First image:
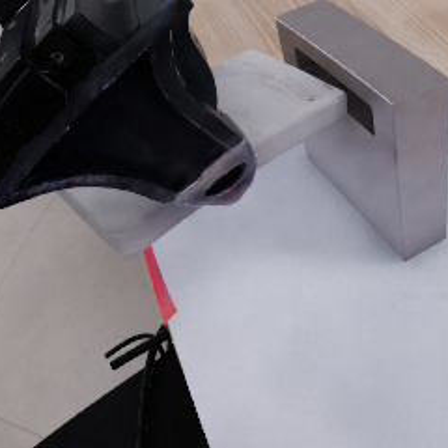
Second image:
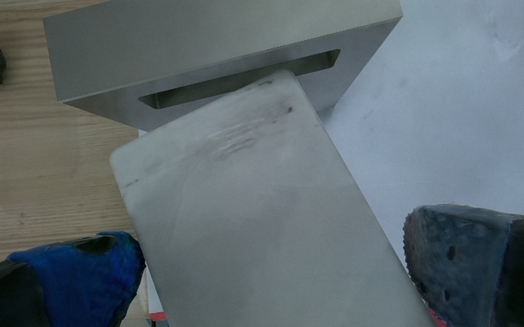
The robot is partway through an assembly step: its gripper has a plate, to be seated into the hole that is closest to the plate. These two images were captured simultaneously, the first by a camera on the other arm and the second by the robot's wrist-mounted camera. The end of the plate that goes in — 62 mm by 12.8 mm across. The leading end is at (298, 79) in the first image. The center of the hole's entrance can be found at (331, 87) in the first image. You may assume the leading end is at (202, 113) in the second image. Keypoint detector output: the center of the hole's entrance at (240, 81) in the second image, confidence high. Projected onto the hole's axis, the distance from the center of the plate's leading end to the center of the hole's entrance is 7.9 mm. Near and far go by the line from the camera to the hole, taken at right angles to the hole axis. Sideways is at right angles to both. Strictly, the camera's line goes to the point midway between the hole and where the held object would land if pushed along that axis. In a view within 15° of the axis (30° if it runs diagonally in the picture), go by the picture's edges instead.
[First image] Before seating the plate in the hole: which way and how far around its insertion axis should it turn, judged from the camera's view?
counterclockwise 3°

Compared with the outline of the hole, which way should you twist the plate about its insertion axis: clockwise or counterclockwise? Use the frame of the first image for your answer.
Twist it counterclockwise.

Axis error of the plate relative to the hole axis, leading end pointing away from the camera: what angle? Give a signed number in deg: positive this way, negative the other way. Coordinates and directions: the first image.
17

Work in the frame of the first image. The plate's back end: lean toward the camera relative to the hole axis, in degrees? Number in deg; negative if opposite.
17

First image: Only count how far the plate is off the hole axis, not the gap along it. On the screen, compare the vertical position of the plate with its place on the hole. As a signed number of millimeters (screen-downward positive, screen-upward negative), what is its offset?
-9.4 mm

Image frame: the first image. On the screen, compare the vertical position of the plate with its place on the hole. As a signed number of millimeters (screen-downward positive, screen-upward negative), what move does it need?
+9.4 mm

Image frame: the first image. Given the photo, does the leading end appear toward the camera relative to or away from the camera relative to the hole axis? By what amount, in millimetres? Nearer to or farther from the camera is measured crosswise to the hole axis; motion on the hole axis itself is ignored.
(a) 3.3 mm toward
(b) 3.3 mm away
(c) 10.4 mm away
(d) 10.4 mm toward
c

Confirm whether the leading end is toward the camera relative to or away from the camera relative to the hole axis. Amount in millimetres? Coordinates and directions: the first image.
Away, 10.4 mm

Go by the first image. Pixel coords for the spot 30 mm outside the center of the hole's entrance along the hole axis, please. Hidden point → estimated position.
(265, 119)

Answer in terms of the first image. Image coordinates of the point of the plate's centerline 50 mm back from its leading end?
(198, 132)

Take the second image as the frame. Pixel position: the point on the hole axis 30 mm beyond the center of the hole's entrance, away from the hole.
(259, 170)

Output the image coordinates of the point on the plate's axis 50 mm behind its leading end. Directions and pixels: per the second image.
(270, 260)

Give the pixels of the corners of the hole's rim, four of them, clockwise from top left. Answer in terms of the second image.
(134, 98), (342, 47), (332, 67), (156, 109)

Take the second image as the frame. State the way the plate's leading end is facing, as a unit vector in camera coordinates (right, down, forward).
[-0.43, -0.87, 0.22]

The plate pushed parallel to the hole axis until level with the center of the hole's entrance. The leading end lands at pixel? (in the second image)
(197, 90)

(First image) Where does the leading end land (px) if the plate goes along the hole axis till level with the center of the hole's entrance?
(315, 71)

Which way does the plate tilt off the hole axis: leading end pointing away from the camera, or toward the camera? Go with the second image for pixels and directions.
Away

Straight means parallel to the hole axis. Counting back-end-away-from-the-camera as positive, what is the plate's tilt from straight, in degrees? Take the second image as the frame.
-11 degrees
